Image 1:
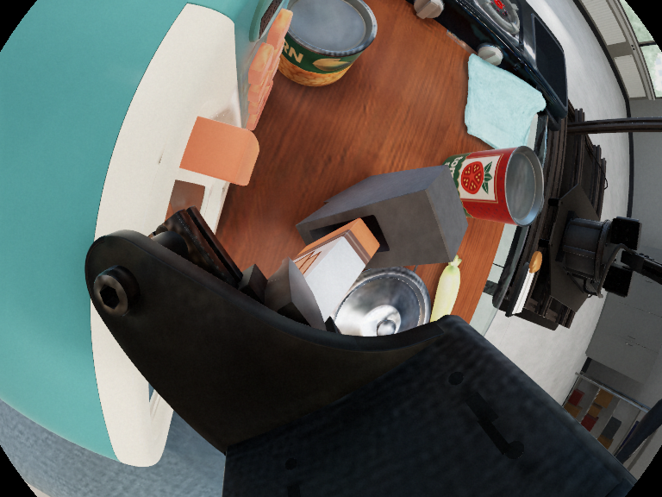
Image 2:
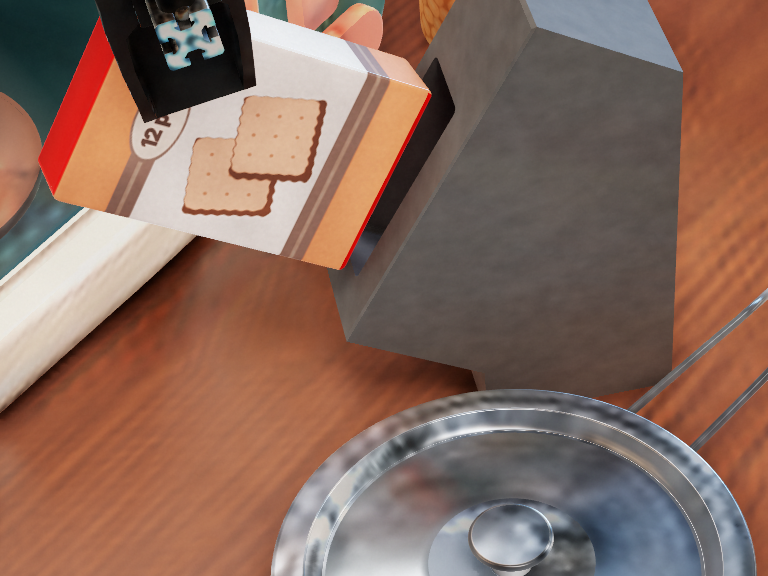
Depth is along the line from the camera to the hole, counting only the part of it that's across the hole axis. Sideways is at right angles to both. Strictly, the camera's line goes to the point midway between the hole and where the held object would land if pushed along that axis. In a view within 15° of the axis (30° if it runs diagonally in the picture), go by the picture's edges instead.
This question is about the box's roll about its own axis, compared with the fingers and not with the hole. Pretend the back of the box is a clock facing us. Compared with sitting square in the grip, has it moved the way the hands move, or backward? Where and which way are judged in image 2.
It has moved backward, 9°.
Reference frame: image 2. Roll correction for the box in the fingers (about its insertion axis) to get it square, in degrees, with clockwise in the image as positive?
9°
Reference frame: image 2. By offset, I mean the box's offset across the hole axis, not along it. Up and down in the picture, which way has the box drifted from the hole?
Down
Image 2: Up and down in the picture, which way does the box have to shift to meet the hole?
Up
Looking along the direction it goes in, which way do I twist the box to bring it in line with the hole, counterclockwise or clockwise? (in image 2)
Twist it 11° clockwise.
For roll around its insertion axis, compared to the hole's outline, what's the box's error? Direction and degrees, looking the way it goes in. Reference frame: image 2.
Counterclockwise 11°
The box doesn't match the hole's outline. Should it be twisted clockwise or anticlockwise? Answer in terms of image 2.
clockwise
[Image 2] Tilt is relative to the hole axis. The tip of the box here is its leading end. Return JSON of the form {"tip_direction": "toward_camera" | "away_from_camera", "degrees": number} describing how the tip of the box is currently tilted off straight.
{"tip_direction": "away_from_camera", "degrees": 5}
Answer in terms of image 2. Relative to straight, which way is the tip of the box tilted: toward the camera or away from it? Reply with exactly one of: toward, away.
away
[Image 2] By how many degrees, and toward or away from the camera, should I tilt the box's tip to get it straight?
5 degrees, toward the camera.
